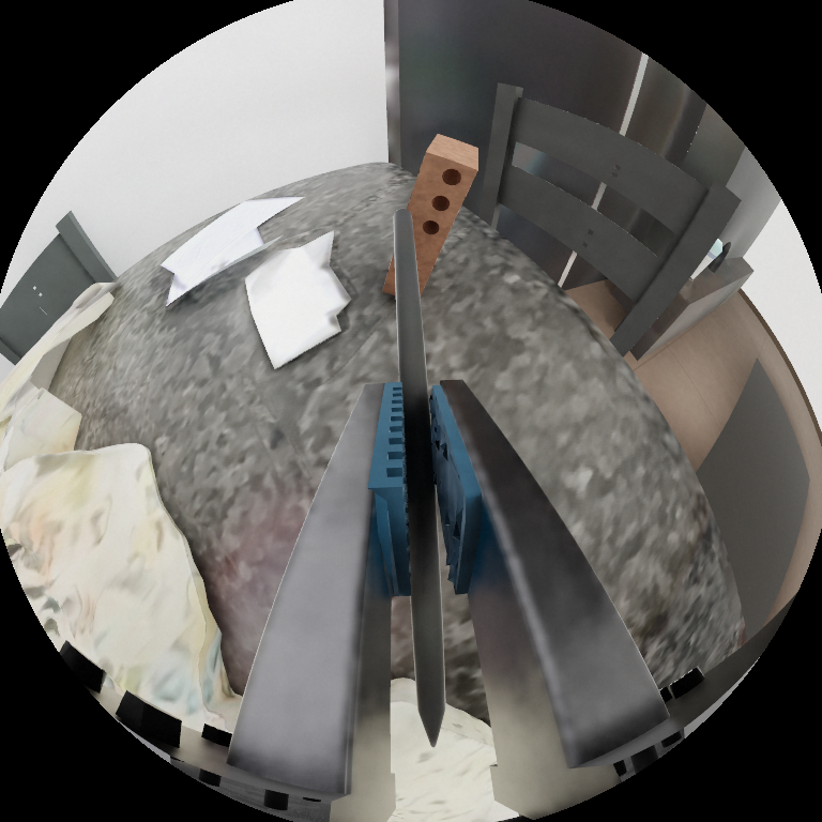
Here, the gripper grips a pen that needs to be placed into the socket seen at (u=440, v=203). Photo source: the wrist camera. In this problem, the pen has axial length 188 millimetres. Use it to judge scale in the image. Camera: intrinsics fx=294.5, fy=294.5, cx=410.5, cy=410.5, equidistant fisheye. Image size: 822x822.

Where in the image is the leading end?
[402, 213]
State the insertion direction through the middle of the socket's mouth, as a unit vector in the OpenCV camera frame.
[0.18, -0.89, 0.41]
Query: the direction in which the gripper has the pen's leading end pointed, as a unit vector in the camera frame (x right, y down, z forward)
[-0.05, -0.95, 0.31]
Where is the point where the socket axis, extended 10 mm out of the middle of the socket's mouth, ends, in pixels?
[438, 211]
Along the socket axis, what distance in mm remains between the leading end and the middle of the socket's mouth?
28.3 mm
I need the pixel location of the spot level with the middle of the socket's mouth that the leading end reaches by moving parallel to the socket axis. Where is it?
[414, 189]
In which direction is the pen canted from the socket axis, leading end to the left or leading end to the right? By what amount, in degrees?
left, 14 degrees
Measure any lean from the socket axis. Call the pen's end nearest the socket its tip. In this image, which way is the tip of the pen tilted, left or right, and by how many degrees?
Left, 14 degrees
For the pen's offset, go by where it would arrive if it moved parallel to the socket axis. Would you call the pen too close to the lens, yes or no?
Yes
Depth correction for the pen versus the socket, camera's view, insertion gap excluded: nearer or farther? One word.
farther
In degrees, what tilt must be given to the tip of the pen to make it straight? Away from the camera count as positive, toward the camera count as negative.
+3°
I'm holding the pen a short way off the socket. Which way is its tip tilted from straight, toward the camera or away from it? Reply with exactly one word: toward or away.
toward
